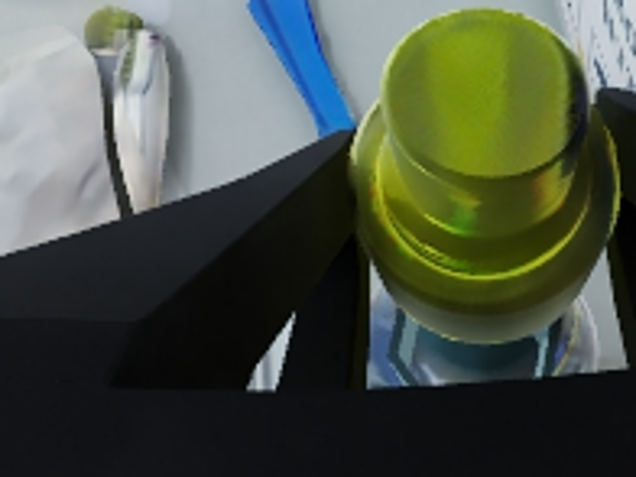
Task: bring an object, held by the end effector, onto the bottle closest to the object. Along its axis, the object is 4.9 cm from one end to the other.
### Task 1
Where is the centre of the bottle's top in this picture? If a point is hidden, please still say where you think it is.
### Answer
(475, 338)
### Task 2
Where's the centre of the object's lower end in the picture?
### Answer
(482, 231)
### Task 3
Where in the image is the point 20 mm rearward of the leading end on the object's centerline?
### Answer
(483, 189)
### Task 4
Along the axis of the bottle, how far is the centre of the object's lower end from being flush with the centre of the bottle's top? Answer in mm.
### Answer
Hard to tell when looking along the axis: probably 4 to 19 mm. A look from the side would settle it.
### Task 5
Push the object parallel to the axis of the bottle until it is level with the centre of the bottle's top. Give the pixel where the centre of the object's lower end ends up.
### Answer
(481, 258)
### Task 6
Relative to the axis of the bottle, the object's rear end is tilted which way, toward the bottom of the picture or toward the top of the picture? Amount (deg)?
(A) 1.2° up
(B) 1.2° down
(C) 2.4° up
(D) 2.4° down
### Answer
D
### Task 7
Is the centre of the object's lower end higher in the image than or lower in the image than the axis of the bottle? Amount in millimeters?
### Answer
Higher, 11.2 mm
